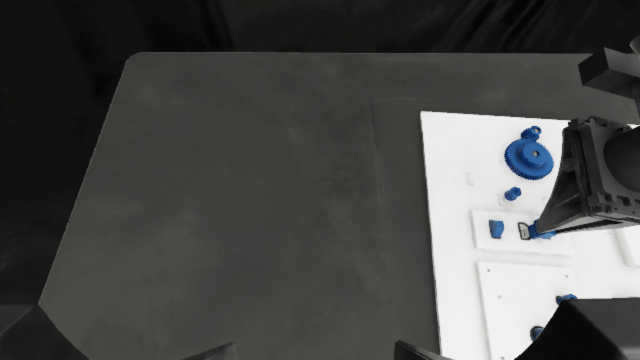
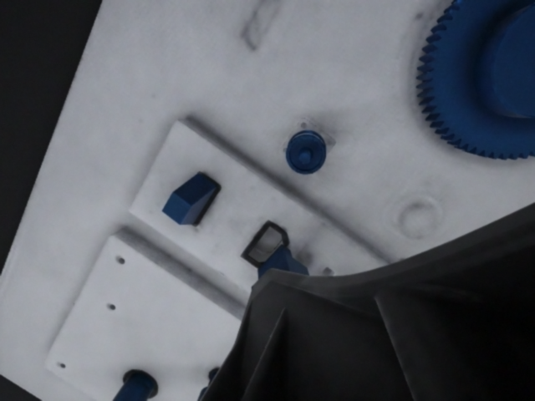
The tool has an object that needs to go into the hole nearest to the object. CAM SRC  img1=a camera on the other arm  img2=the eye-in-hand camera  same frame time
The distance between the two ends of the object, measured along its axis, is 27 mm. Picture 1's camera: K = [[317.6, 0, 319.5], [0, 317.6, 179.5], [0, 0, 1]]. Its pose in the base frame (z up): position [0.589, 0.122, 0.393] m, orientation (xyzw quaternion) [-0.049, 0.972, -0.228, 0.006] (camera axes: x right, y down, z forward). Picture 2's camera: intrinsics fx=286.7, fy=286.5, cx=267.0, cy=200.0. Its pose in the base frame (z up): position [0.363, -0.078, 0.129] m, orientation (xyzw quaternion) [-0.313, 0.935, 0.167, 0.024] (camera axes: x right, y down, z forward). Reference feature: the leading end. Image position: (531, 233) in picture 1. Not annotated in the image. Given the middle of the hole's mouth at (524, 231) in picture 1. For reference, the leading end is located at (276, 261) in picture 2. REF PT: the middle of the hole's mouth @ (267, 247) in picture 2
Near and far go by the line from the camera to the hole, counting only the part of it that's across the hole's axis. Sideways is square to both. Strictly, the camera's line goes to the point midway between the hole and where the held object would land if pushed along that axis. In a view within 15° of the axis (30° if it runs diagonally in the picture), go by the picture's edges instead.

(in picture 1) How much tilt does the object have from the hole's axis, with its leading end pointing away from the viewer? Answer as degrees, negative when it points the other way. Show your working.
Leading end at (531, 233)
10 mm back along its center line: (538, 230)
If it were straight, that would be at (536, 230)
The difference has a component of 1.6 px away from the viewer
At about 0.73 px/mm, that's 1.6 / 0.73 = 2.2 mm
Its rear end leans asin(2.2 / 10) = 13° that way, so its leading end points toward the viewer
Answer: -13
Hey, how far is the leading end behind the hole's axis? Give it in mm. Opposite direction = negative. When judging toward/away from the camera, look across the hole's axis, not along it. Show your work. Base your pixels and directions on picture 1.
Picture 1: leading end at (531, 233), hole at (524, 231)
Picture 2: leading end at (276, 261), hole at (267, 247)
Let g be the gap along the axis, d the offset away from picture 1's camera, and s the offset downward in picture 1
s ≈ 5.5 mm
In picture 1 it looks 4.8 mm out along the axis: 0.6 g + 0.8 d - 0.01 s = 4.8
In picture 2 it looks 5.8 mm across the axis (right is positive): 0.98 d + 0.18 s = 5.8
Solving: g = 1.5 mm, d = 4.9 mm
Answer: 4.9
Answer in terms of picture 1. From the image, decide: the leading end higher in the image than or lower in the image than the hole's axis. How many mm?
5.5 mm lower
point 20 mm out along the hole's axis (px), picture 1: (534, 226)
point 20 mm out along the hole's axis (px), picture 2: (259, 270)
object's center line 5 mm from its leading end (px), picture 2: (277, 268)
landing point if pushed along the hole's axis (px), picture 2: (276, 259)
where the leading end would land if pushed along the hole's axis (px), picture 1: (530, 233)
